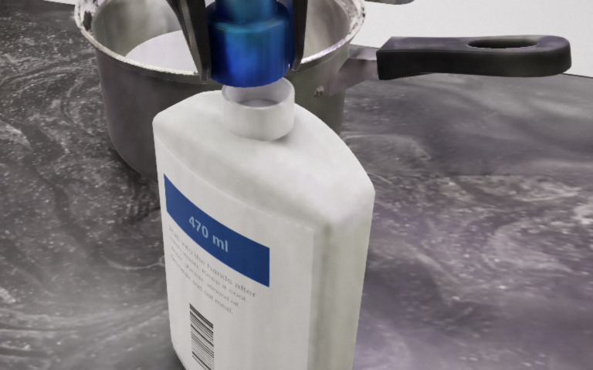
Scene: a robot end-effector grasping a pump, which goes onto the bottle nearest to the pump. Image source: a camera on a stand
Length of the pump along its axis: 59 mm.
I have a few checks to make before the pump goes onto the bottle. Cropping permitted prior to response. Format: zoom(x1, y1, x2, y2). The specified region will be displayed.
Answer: zoom(130, 0, 320, 190)
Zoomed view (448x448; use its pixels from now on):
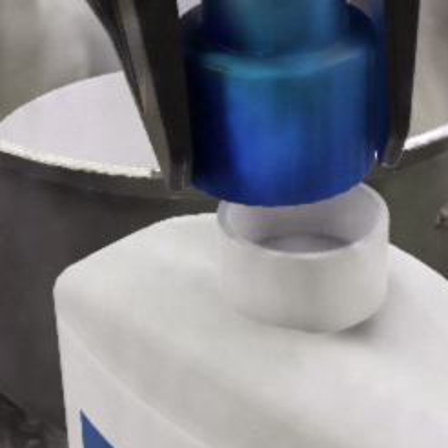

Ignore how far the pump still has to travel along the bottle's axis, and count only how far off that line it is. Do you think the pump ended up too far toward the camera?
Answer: No

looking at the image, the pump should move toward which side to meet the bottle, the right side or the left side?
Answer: the right side

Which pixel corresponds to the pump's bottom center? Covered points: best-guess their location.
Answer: (276, 159)

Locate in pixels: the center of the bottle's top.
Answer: (302, 211)

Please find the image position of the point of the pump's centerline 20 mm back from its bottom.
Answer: (273, 37)

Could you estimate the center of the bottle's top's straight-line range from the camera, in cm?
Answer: 29.4 cm

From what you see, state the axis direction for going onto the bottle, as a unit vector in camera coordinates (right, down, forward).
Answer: [-0.02, 0.79, 0.61]

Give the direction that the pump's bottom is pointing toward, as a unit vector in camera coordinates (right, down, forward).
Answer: [-0.02, 0.80, 0.60]

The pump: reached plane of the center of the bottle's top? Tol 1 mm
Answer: no

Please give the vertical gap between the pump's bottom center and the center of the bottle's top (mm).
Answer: 7 mm

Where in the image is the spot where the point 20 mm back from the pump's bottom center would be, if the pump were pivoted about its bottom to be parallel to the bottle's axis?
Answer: (274, 38)

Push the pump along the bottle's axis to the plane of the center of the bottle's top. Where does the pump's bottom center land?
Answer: (276, 202)
